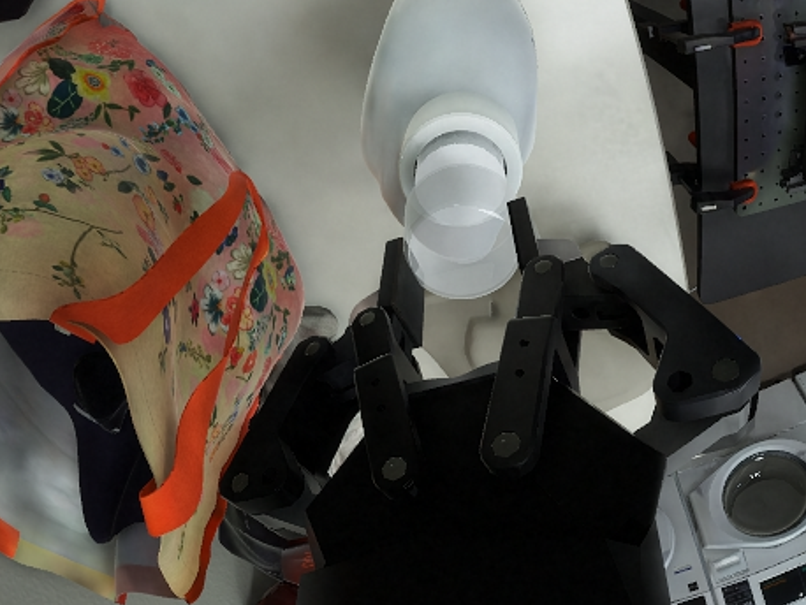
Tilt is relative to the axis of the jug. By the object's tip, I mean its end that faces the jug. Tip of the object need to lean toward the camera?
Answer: No
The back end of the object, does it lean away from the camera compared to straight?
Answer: Yes
